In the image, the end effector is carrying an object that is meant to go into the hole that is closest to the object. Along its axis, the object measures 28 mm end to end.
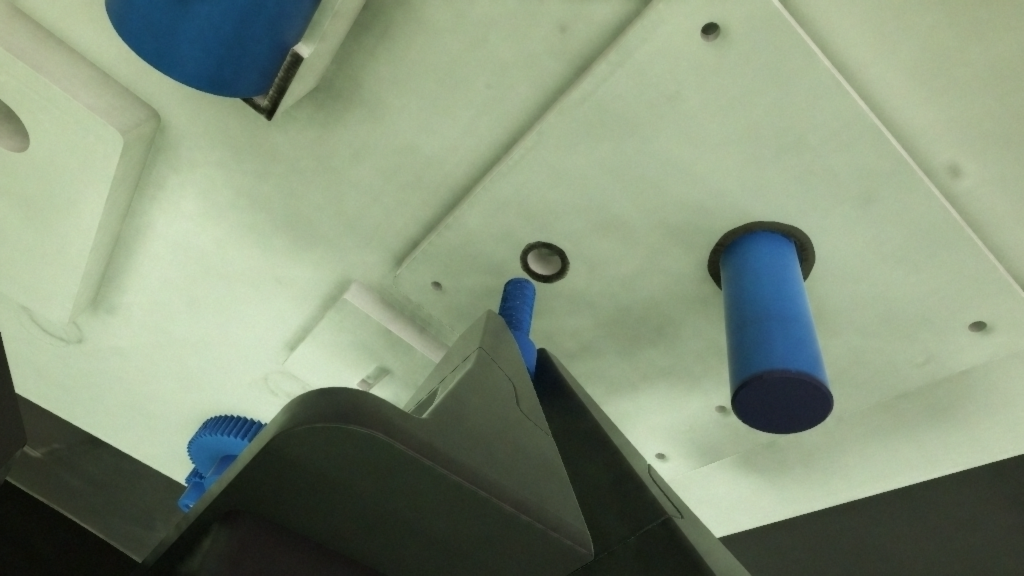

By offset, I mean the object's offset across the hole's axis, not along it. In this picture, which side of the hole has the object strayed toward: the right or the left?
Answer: It has strayed toward the left.
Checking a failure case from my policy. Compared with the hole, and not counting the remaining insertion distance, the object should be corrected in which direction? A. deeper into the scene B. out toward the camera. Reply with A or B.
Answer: B
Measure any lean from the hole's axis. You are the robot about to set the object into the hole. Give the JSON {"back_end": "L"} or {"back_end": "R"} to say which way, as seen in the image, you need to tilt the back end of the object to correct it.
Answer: {"back_end": "L"}
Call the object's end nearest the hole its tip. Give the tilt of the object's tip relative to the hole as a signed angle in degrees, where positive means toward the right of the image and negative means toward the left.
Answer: -5°
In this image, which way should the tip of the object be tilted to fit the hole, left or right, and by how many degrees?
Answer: Right, 5 degrees
